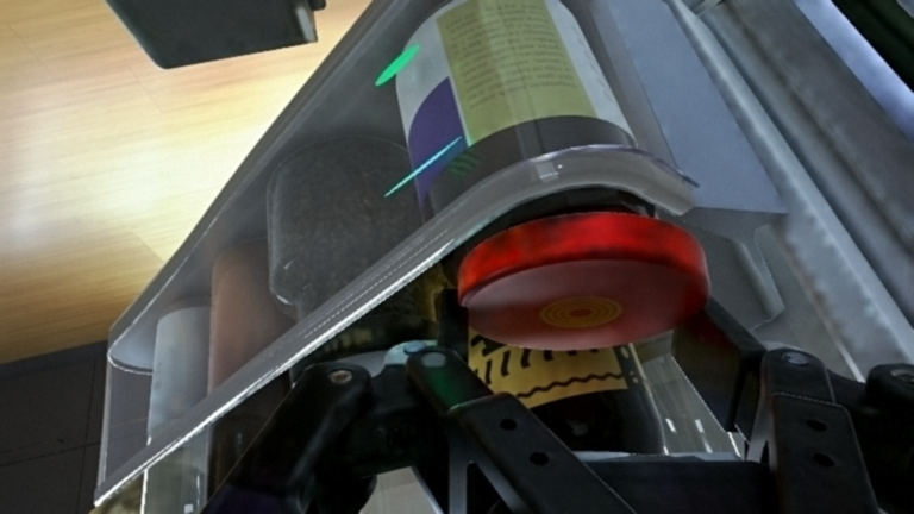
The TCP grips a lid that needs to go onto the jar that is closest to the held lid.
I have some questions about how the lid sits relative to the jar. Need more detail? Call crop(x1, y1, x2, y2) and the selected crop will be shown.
crop(390, 20, 780, 410)
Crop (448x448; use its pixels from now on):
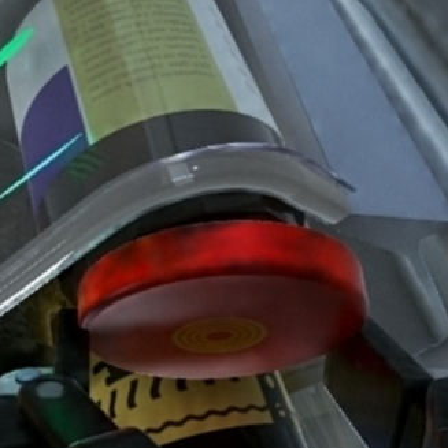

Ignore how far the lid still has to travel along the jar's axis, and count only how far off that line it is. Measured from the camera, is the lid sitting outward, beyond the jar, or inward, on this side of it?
Inward

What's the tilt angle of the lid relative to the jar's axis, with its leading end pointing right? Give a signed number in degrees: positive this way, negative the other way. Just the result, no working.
12

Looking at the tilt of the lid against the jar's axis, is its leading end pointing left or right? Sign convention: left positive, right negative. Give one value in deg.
-12
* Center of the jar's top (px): [189, 282]
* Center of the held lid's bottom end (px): [214, 292]
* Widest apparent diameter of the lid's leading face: 284 px
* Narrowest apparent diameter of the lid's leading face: 121 px
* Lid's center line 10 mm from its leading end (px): [218, 332]
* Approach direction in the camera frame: [-0.21, -0.84, 0.50]
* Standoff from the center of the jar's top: 8 mm
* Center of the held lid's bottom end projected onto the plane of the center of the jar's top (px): [204, 265]
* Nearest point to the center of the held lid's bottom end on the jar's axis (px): [198, 309]
